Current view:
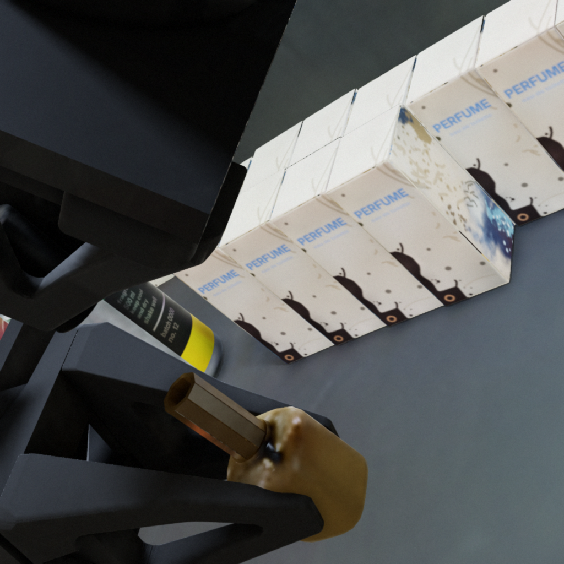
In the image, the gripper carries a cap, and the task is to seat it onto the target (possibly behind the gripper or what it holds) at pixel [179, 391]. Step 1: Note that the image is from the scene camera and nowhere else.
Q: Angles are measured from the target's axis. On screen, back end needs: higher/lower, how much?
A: Lower, 2.8°
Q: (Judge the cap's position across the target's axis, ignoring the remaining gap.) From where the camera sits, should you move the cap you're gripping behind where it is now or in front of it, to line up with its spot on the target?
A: In front
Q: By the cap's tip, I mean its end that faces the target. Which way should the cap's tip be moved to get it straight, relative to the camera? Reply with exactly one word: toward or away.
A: toward
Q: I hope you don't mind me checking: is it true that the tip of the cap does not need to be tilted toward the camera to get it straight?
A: No
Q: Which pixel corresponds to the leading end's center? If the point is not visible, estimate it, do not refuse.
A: [81, 307]
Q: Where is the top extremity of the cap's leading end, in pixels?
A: [102, 282]
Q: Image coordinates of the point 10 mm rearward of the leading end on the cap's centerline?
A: [49, 282]
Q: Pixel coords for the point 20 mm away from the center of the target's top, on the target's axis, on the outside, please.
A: [118, 348]
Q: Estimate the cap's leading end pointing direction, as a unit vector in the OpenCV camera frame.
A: [0.64, 0.61, 0.47]
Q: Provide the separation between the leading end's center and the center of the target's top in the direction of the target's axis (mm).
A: 33.3
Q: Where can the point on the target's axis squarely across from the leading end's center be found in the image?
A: [75, 317]
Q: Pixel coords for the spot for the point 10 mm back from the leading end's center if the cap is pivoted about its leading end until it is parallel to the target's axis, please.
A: [47, 283]
